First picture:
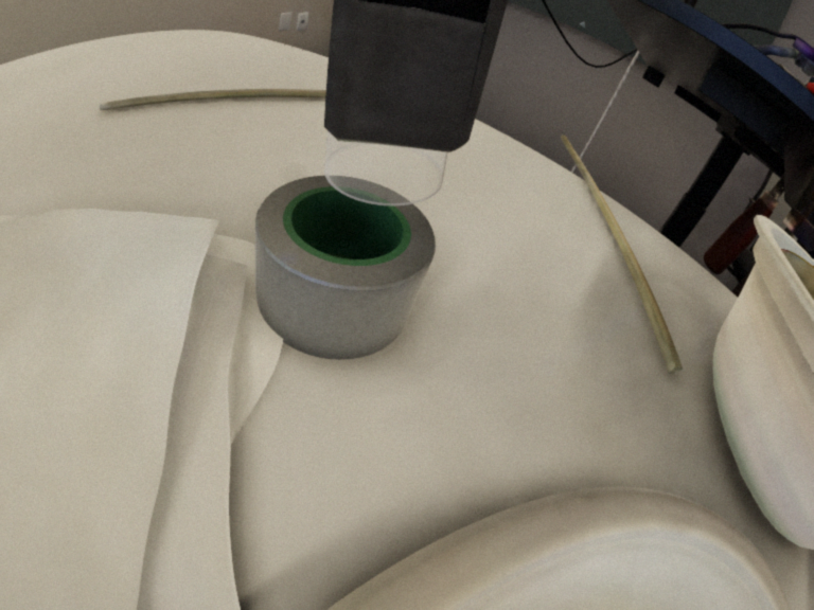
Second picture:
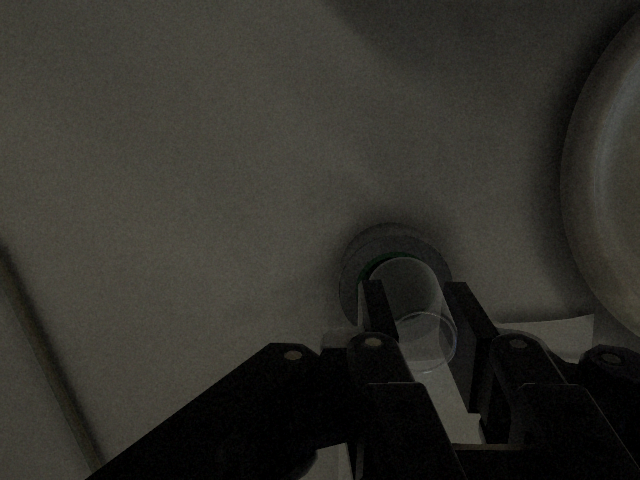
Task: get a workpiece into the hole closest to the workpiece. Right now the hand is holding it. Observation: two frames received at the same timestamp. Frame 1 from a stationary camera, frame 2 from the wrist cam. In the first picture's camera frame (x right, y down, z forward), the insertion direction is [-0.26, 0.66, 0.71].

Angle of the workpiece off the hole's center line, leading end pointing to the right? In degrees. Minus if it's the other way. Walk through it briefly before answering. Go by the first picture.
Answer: Leading end at (384, 170)
10 mm back along its center line: (389, 126)
If it were straight, that would be at (396, 126)
The difference has a component of 6.3 px to the left
At about 5.31 px/mm, that's 6.3 / 5.31 = 1.2 mm
Its back end leans asin(1.2 / 10) = 7° that way, so its leading end points to the right
So: 7

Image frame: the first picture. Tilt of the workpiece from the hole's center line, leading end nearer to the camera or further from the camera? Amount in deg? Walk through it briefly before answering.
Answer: Leading end at (384, 170)
10 mm back along its center line: (389, 126)
If it were straight, that would be at (396, 126)
The difference has a component of 1.4 px nearer to the camera
At about 1.82 px/mm, that's 1.4 / 1.82 = 0.8 mm
Its back end leans asin(0.8 / 10) = 5° that way, so its leading end points further from the camera
So: further, 5°

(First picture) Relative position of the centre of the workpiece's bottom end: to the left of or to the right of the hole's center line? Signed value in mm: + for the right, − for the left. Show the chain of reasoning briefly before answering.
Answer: Leading end at (384, 170), hole at (348, 221)
Gap along the axis ≈ 14.4 mm
Pushed straight in, it lands at (369, 226)
Its miss has a component of 21.8 px to the right
Scale that way ≈ 4.47 px/mm
Offset = 21.8 / 4.47 = 4.9 mm
So: 4.9
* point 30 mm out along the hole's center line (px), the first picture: (378, 93)
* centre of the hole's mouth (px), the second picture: (395, 290)
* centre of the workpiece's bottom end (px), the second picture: (402, 290)
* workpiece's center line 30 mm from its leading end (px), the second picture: (418, 335)
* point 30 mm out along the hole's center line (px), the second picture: (404, 320)
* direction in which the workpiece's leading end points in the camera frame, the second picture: [-0.02, -0.34, 0.94]
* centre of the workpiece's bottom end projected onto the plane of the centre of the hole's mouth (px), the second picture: (398, 278)
